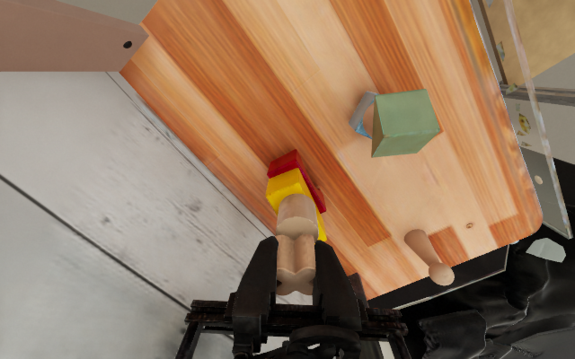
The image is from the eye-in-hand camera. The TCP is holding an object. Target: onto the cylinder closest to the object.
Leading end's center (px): (294,248)
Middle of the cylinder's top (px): (297,234)
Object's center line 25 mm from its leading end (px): (295,283)
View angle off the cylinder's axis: 41 deg
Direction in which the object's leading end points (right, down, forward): [0.02, -0.52, 0.85]
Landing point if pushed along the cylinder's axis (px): (294,246)
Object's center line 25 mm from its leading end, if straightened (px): (294,280)
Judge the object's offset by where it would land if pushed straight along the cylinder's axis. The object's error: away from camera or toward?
Away from the camera.
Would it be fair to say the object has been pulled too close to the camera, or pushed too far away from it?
pushed
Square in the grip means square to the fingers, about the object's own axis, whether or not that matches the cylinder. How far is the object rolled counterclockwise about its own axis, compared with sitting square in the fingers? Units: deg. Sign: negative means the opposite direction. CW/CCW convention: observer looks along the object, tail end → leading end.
7
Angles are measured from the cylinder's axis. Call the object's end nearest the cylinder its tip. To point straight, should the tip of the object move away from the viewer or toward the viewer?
away
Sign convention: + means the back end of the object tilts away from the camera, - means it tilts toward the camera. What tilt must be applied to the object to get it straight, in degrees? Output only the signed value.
-5
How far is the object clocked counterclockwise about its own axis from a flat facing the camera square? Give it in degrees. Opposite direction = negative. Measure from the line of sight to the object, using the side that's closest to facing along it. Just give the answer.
3
